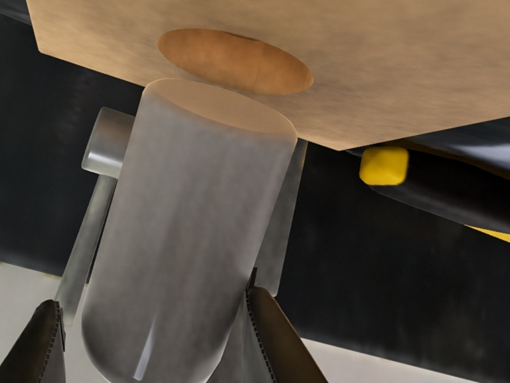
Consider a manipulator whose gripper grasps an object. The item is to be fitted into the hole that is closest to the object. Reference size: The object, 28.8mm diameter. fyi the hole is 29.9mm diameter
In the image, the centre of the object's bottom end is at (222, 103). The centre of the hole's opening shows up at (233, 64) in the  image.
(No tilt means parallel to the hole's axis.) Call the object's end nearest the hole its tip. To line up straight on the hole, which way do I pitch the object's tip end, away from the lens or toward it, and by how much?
Away from the lens, 28.5°
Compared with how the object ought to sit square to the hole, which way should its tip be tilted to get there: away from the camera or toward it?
Away from the camera
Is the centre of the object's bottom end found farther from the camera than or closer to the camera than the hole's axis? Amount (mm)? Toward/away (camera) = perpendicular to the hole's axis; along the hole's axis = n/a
closer, 2.1 mm
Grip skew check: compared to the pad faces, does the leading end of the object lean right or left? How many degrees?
right, 16.2°
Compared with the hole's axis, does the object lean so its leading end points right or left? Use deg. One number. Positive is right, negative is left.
2.6
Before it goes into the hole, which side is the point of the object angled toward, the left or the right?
It's angled toward the right.
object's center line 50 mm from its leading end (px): (149, 336)
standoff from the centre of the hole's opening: 8.3 mm
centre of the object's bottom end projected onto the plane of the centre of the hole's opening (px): (233, 61)
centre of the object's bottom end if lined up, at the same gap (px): (222, 106)
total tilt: 28.6°
